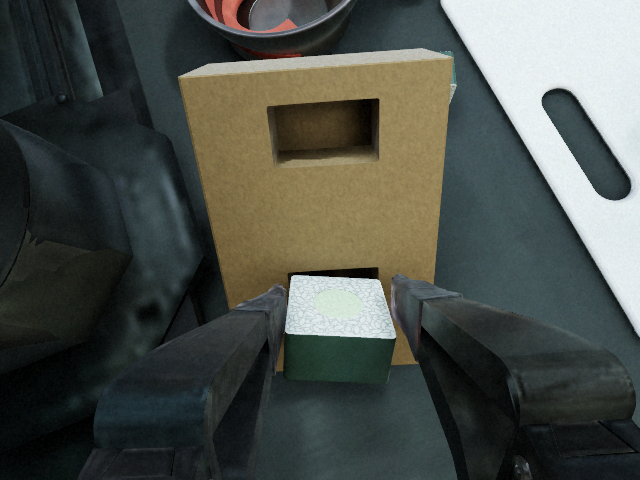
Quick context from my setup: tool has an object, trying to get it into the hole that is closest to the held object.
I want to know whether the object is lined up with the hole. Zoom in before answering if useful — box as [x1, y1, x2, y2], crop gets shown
[220, 240, 390, 410]
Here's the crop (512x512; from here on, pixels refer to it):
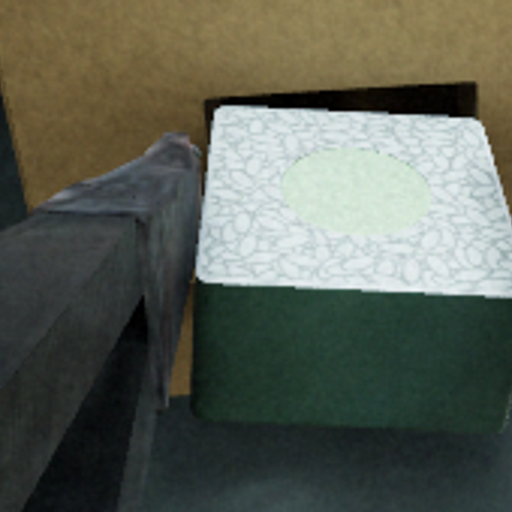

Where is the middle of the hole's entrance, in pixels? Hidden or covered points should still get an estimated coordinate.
(343, 154)

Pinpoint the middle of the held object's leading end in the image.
(342, 174)

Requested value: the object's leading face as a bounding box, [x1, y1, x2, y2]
[210, 102, 481, 241]

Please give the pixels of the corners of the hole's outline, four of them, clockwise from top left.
(202, 97), (477, 81), (476, 208), (218, 223)

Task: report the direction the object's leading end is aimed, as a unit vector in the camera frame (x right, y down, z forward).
[-0.01, -0.44, 0.90]

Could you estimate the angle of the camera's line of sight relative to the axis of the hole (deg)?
36.3°

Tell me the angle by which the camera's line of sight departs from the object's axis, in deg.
34.4°

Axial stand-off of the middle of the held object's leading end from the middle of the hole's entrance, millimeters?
3 mm

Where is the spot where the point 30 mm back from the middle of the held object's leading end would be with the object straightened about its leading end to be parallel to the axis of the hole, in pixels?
(352, 329)

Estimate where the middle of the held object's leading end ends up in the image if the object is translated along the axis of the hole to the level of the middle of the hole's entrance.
(341, 163)

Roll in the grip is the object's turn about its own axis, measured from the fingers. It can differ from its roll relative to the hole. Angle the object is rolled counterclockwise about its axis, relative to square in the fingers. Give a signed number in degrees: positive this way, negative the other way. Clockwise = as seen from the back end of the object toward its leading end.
-6.8

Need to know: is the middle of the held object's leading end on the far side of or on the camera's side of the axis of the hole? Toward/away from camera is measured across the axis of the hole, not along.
far side

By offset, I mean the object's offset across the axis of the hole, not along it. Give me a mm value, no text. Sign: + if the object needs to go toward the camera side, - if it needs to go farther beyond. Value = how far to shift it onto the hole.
2

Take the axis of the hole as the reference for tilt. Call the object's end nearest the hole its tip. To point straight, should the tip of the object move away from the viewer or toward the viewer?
toward

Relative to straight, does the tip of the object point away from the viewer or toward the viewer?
away

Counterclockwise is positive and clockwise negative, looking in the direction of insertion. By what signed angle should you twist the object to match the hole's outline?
+7.6°

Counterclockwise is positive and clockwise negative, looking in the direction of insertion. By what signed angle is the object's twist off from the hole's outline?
-7.6°
